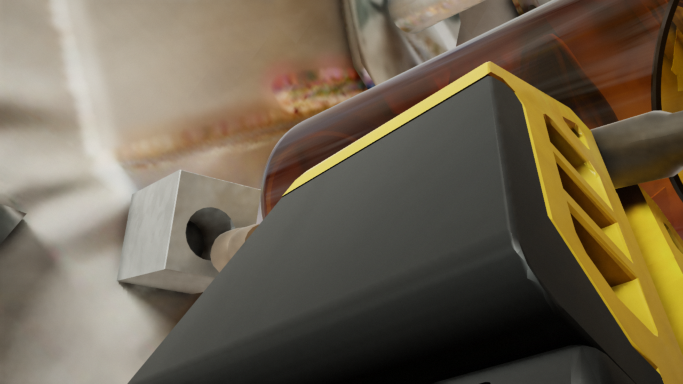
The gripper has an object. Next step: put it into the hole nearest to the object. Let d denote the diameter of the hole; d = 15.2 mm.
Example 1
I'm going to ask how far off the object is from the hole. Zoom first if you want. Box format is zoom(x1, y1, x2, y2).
zoom(130, 200, 310, 380)
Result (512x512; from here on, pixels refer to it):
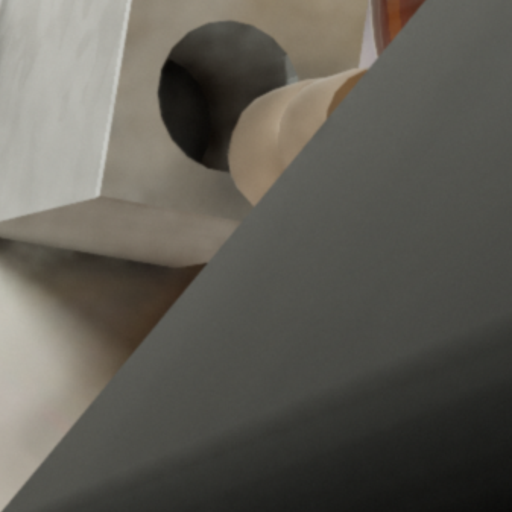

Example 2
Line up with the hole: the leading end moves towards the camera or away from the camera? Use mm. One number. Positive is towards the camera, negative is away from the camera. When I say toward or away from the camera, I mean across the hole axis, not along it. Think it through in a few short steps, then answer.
Leading end at [270, 160], hole at [230, 96]
Gap along the axis ≈ 1.7 mm
Pushed straight in, it lands at [263, 161]
Its miss has a component of 15.1 px away from the camera
Scale that way ≈ 9.23 px/mm
Offset = 15.1 / 9.23 = 1.6 mm
Final answer: 1.6

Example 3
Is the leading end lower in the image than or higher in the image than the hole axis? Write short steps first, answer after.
Leading end at [270, 160], hole at [230, 96]
Gap along the axis ≈ 1.7 mm
Pushed straight in, it lands at [263, 161]
Its miss has a component of 72.1 px down in the image
Scale that way ≈ 9.97 px/mm
Offset = 72.1 / 9.97 = 7.2 mm
Final answer: Lower

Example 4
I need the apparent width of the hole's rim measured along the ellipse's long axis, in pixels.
153

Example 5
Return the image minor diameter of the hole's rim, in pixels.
140

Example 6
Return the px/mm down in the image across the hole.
10.0

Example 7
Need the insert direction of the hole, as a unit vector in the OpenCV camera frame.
[-0.52, 0.16, 0.84]

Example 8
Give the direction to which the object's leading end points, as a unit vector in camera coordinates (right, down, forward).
[-0.52, 0.17, 0.84]
